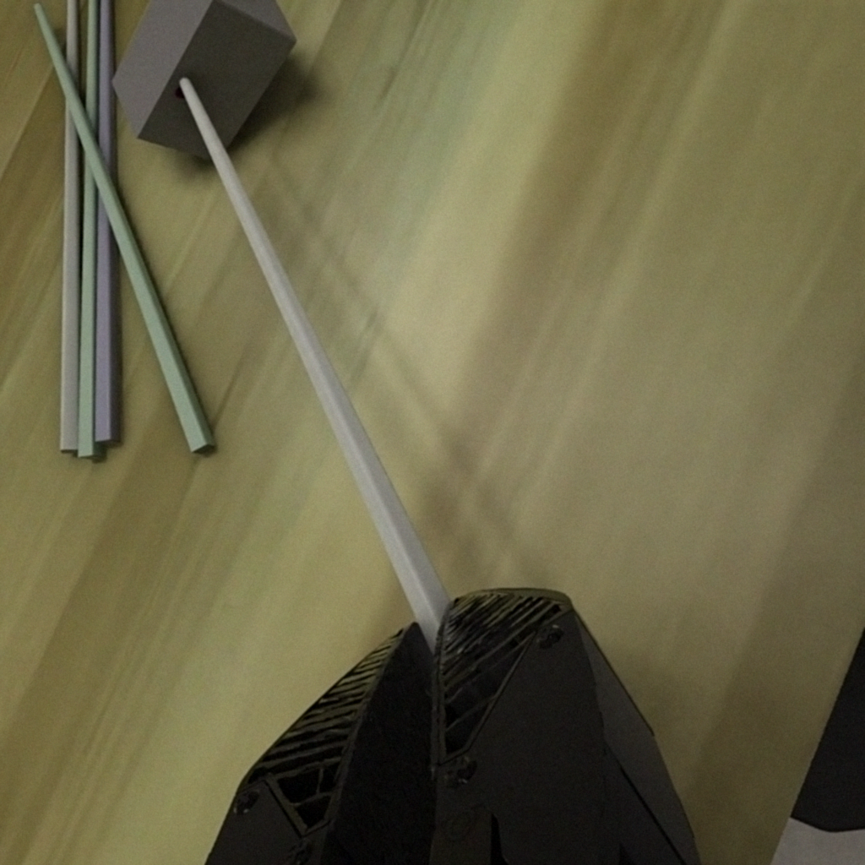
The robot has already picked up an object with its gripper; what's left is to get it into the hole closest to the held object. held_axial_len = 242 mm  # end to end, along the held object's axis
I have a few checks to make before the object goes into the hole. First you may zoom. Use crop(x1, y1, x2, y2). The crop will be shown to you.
crop(110, 30, 230, 150)
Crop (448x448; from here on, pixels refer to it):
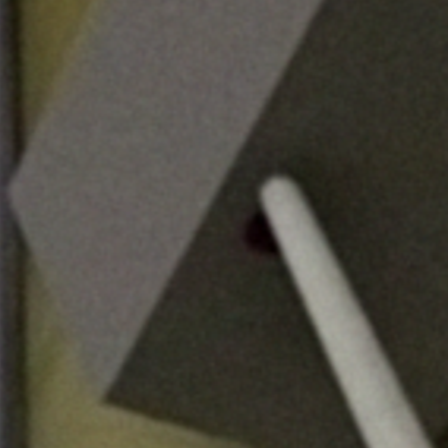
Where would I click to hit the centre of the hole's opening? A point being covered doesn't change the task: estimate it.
(270, 232)
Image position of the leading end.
(279, 191)
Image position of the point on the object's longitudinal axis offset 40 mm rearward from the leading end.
(394, 436)
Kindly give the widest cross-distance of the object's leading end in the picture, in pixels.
42 px
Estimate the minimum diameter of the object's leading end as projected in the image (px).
38 px
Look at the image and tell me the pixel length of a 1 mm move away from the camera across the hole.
8.4
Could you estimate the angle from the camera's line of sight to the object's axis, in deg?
32 degrees
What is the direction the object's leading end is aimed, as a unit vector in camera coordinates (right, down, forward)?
[-0.43, -0.80, 0.42]
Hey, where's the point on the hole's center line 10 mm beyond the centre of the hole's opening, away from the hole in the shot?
(303, 303)
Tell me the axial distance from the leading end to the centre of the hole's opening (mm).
1.4 mm
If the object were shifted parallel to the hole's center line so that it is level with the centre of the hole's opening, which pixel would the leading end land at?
(274, 181)
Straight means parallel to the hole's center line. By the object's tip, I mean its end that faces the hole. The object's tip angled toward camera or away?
away
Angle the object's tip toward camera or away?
toward
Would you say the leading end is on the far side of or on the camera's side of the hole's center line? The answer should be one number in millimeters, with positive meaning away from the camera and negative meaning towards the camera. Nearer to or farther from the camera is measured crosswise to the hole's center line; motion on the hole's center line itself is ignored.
-5.5
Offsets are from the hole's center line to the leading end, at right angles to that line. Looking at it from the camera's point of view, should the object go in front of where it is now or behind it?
behind
